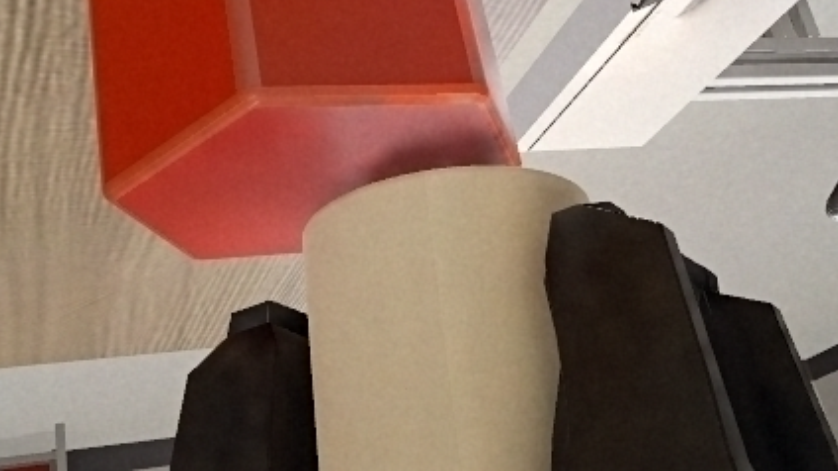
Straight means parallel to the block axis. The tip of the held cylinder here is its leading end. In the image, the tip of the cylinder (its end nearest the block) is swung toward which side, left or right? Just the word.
right
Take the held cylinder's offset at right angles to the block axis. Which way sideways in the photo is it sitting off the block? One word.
right
